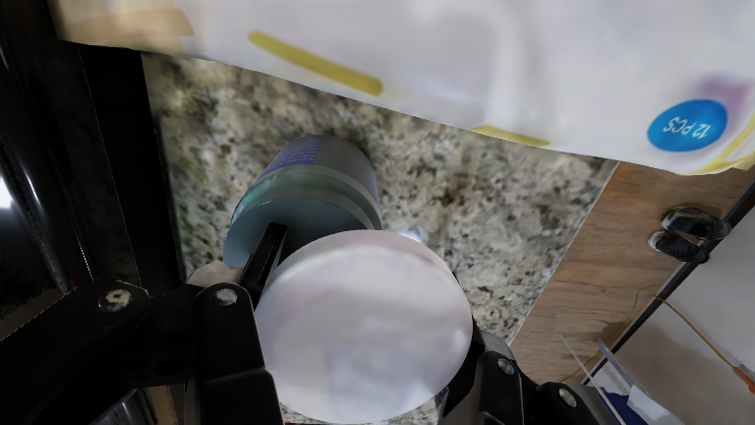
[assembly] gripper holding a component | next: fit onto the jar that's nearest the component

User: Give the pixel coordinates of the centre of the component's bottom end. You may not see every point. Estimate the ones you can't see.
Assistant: [361, 321]
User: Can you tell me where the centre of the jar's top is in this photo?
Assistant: [302, 265]
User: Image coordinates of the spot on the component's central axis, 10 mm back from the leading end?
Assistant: [363, 343]
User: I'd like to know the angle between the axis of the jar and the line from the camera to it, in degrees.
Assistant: 40°
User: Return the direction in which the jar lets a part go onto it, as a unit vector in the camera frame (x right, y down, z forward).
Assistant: [-0.05, -0.48, 0.88]
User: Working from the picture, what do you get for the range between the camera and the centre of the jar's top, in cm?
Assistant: 11.7 cm
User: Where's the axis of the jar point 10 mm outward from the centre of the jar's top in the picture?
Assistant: [297, 284]
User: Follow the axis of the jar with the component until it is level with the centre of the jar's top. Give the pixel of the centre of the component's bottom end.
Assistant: [361, 275]
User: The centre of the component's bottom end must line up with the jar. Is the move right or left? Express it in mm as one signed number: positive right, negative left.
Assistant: -23.2
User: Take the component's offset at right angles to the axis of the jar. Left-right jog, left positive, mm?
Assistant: 23.2 mm
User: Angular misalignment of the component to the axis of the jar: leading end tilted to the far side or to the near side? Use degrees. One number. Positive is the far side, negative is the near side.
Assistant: 10
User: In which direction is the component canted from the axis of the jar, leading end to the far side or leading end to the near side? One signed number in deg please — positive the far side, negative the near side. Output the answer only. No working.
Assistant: 10
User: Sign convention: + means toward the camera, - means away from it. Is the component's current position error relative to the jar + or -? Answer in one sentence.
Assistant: The error is -.
